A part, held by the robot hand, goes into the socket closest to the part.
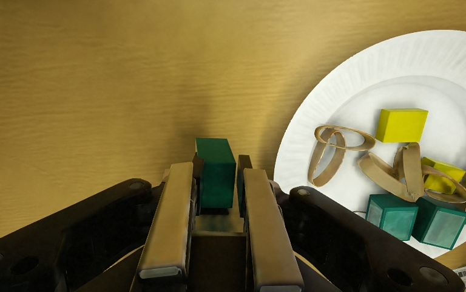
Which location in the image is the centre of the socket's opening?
x=206, y=198
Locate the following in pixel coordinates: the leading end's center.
x=212, y=192
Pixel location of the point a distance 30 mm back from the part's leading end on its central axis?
x=212, y=155
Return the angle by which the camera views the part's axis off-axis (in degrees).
49°
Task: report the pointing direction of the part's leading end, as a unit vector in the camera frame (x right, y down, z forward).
[-0.04, 0.87, 0.49]
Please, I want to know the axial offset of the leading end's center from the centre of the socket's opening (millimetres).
5.4 mm
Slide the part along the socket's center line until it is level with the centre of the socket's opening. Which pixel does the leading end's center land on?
x=212, y=199
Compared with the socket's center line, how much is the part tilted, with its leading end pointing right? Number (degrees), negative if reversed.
1
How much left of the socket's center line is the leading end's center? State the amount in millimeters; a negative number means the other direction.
-4.5
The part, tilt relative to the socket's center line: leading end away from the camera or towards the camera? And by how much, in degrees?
away, 10°
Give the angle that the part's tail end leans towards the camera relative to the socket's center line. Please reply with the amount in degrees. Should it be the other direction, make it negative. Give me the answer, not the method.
10
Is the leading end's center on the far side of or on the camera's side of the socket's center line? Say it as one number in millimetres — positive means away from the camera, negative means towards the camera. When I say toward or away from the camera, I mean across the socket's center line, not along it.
-0.5
